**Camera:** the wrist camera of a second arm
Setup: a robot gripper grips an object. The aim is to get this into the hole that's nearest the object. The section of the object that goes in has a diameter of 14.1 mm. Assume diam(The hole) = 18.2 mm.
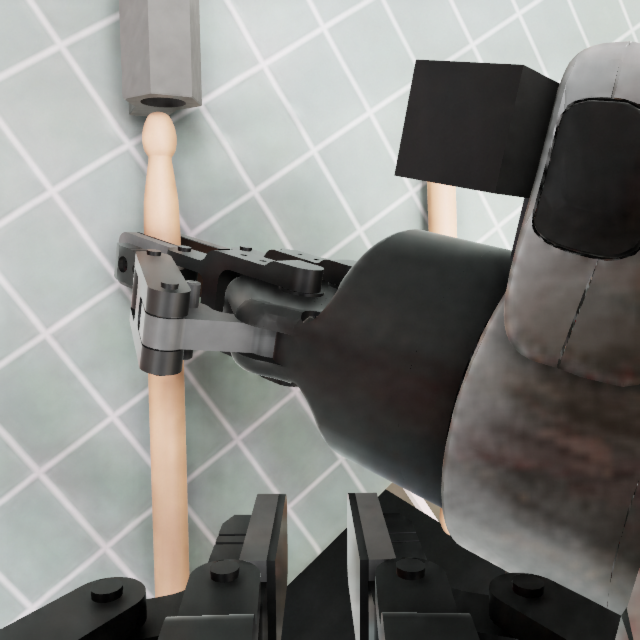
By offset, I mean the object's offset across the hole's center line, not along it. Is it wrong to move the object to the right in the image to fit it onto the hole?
No
